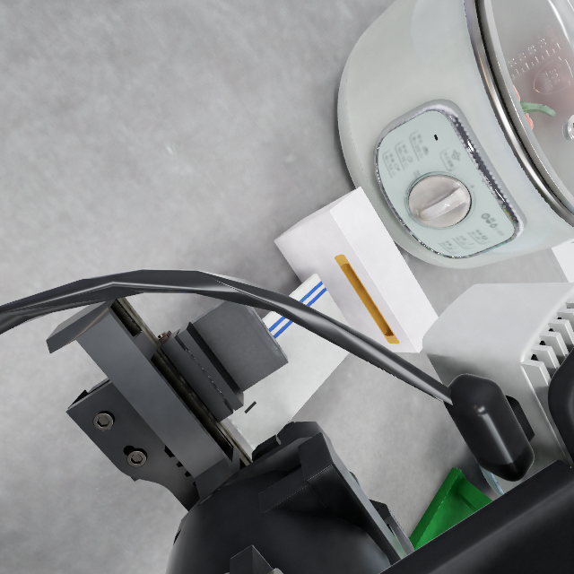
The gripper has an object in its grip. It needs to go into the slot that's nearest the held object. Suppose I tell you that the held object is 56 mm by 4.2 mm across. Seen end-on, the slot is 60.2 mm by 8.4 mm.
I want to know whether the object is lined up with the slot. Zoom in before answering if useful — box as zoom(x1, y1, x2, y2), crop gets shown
zoom(190, 170, 500, 480)
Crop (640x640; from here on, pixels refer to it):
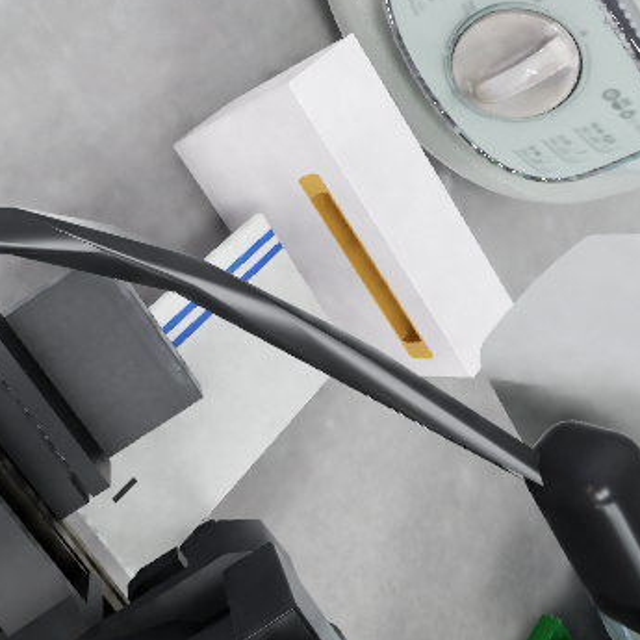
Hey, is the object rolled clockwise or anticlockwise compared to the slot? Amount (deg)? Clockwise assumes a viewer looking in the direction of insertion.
Clockwise, 2°
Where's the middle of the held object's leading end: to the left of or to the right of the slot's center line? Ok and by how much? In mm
Left, 11.1 mm
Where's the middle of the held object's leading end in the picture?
(304, 284)
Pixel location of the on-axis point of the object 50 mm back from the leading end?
(199, 390)
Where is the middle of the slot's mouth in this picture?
(366, 269)
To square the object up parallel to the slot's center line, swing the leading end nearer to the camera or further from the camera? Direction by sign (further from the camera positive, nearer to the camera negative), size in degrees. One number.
1
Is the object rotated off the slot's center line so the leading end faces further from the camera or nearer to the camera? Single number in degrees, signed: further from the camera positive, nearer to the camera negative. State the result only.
-1
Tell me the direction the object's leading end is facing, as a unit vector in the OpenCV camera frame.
[0.67, -0.58, 0.47]
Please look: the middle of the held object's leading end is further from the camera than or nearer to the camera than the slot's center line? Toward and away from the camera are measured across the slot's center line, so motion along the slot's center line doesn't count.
Further
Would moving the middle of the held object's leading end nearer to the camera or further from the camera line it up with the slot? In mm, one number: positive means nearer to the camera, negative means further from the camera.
4.0
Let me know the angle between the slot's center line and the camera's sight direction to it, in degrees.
53°
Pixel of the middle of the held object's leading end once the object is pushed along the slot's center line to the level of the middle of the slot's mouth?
(336, 252)
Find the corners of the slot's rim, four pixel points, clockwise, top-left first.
(309, 196), (326, 190), (422, 342), (403, 342)
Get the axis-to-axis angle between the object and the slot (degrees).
1°
